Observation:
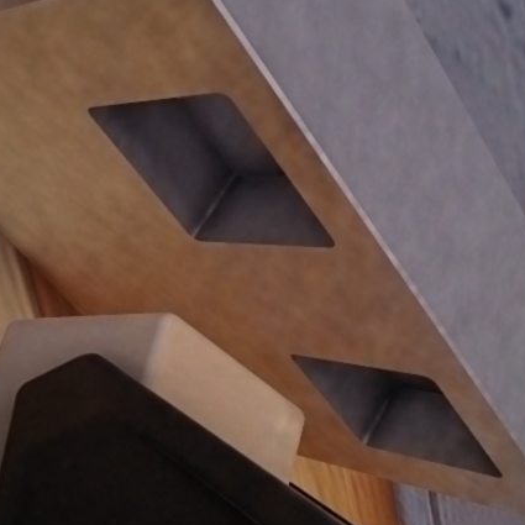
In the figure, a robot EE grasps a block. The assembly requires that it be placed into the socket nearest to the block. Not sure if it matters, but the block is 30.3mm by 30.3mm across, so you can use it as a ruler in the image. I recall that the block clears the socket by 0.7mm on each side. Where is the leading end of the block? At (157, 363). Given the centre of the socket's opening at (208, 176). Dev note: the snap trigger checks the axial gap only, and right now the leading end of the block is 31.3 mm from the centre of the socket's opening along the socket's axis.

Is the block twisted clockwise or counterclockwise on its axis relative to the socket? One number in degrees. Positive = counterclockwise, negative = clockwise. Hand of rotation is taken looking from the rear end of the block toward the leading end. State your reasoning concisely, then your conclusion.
Across its leading end, its midline runs from (83, 311) to (222, 408)
Matched to the socket, that would run from (79, 311) to (225, 409)
So it's rolled about 2° clockwise
=> -2
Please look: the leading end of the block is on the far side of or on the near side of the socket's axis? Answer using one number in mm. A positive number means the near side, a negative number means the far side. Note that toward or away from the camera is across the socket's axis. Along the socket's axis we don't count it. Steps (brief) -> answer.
Leading end at (157, 363), socket at (208, 176)
Gap along the axis ≈ 31.3 mm
Pushed straight in, it lands at (269, 190)
Its miss has a component of 22.1 px to the near side
Scale that way ≈ 3.32 px/mm
Offset = 22.1 / 3.32 = 6.7 mm
=> 6.7
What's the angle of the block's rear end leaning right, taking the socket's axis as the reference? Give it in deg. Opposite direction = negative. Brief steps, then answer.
Leading end at (157, 363)
10 mm back along its center line: (135, 434)
If it were straight, that would be at (117, 425)
The difference has a component of 19.5 px right
At about 7.76 px/mm, that's 19.5 / 7.76 = 2.5 mm
Its rear end leans asin(2.5 / 10) = 14° that way, so its leading end points left
=> 14
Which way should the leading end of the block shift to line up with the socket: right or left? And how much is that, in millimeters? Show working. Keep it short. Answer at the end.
Leading end at (157, 363), socket at (208, 176)
Gap along the axis ≈ 31.3 mm
Pushed straight in, it lands at (269, 190)
Its miss has a component of 58.7 px right
Scale that way ≈ 6.78 px/mm
Offset = 58.7 / 6.78 = 8.7 mm
=> Left, 8.7 mm
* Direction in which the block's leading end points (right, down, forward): [0.30, -0.87, 0.38]
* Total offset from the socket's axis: 10.9 mm
